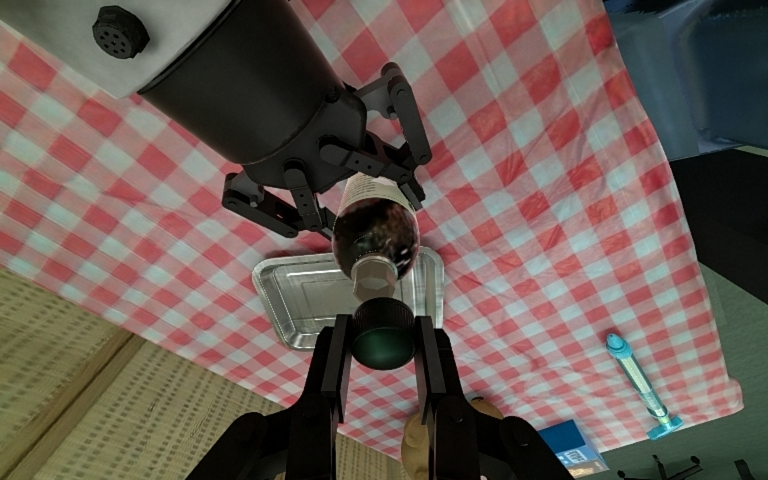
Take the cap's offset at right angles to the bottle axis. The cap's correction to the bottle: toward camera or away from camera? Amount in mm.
Away from camera, 6 mm.

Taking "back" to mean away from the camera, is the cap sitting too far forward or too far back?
too far forward

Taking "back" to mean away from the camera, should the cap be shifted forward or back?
back

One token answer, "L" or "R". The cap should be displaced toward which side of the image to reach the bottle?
L

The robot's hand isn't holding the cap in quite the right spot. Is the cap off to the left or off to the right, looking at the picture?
It's off to the right.

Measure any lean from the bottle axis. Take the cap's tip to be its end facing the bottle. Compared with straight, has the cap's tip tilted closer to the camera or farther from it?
Farther from the camera.

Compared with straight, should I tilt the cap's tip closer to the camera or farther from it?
Closer to the camera.
